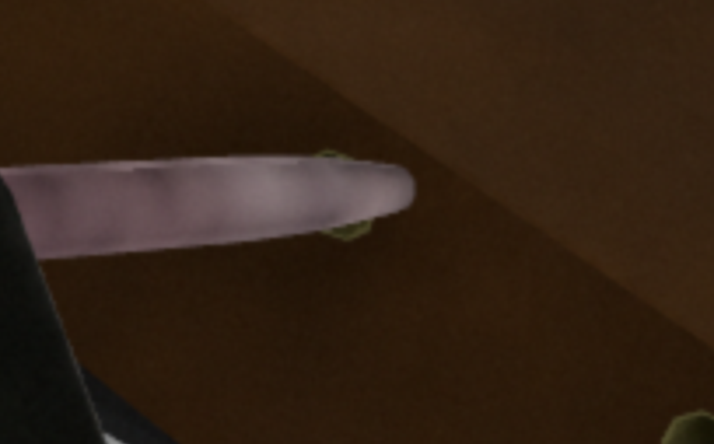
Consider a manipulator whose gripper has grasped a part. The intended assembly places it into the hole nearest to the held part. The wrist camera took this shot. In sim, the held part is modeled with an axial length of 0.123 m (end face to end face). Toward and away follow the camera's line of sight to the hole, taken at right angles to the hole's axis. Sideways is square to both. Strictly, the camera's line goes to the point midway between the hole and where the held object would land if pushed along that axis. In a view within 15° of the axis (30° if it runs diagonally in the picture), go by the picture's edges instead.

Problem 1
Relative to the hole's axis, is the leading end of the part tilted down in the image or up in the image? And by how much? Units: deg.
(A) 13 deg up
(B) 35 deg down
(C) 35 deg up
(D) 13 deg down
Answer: D

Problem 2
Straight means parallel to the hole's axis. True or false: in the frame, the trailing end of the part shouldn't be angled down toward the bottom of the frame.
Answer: False

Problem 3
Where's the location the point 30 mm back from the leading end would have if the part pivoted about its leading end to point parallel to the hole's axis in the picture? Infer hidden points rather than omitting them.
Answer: [47, 370]

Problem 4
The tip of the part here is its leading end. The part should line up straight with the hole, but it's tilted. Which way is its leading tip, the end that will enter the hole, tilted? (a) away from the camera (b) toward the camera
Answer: a

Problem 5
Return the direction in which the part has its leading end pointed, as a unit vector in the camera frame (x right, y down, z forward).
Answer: [0.70, 0.00, 0.71]

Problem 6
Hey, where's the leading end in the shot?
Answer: [395, 188]

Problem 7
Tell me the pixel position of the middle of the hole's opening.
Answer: [336, 195]

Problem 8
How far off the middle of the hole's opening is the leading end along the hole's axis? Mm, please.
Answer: 3.6 mm

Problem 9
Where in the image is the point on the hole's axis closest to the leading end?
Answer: [301, 213]

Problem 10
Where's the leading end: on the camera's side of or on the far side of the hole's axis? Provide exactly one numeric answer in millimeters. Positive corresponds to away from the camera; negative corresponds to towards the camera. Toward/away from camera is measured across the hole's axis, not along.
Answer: -6.8

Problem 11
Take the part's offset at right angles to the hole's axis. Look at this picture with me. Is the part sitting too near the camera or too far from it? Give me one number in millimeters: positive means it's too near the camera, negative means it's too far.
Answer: +6.8 mm
